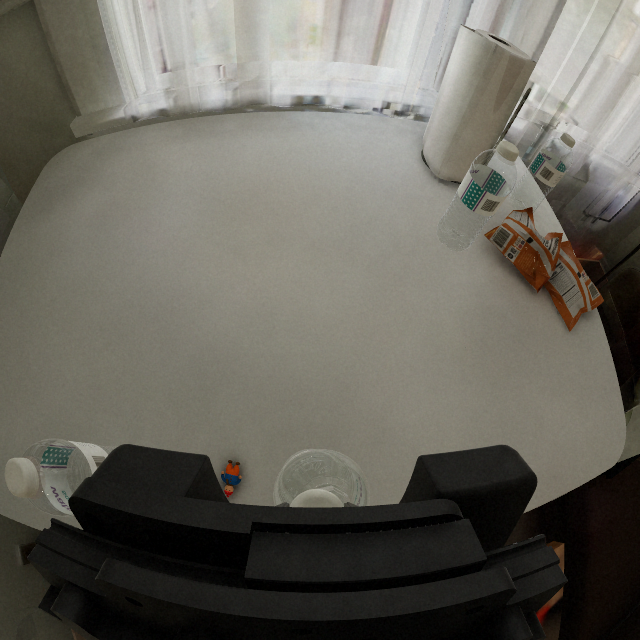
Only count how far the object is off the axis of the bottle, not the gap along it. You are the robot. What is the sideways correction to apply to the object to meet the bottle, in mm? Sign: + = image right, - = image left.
+7.1 mm

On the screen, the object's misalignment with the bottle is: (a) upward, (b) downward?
(b) downward
